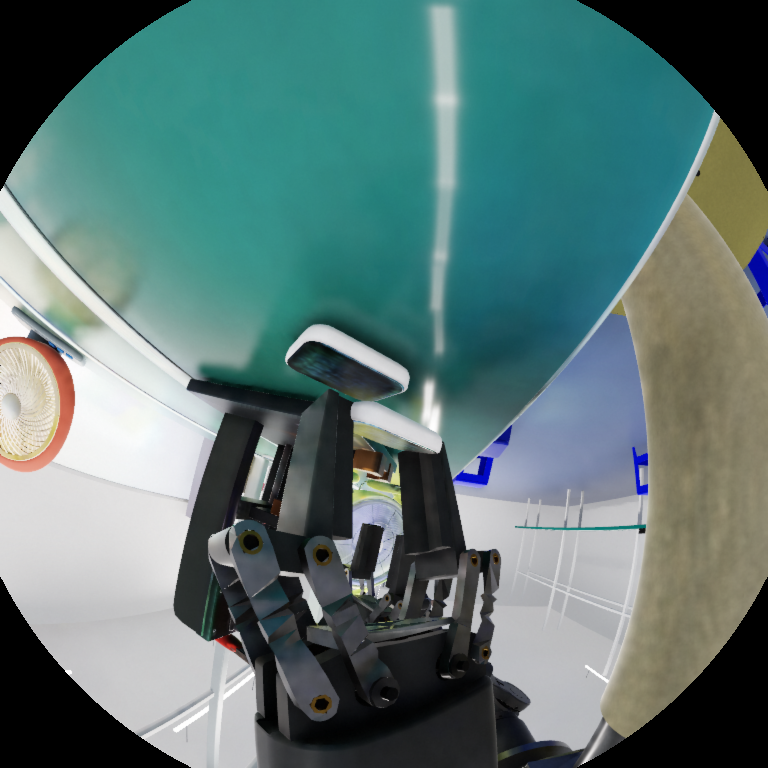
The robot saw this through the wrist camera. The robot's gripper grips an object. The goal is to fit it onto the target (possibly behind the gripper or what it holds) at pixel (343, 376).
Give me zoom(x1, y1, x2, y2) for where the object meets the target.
zoom(230, 240, 540, 550)
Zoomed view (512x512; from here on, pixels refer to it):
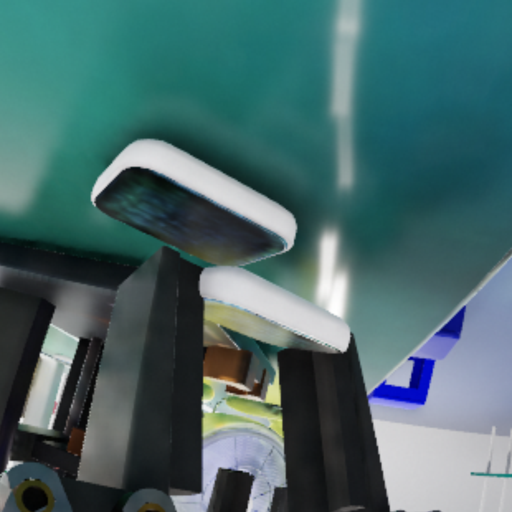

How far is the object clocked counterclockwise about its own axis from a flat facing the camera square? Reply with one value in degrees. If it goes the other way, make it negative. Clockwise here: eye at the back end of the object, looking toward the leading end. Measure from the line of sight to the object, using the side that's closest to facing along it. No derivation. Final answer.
-36

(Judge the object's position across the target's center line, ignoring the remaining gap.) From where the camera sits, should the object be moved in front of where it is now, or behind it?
in front

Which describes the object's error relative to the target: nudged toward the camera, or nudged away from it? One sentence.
It's nudged away from the camera.

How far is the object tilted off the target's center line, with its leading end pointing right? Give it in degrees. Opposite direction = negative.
3

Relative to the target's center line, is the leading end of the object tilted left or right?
Right

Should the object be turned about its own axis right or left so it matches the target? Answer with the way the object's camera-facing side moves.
Left

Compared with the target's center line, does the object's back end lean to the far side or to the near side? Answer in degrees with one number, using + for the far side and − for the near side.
6

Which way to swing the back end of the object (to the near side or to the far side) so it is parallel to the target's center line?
Near side

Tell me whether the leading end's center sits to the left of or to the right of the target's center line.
Right

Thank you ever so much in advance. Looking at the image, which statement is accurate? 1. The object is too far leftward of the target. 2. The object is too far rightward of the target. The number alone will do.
2
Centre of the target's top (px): (186, 226)
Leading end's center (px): (262, 291)
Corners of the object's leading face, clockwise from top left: (175, 264), (237, 259), (350, 316), (280, 313)
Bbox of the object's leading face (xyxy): [175, 259, 350, 316]
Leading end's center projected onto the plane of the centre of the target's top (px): (267, 270)
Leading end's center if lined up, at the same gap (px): (179, 248)
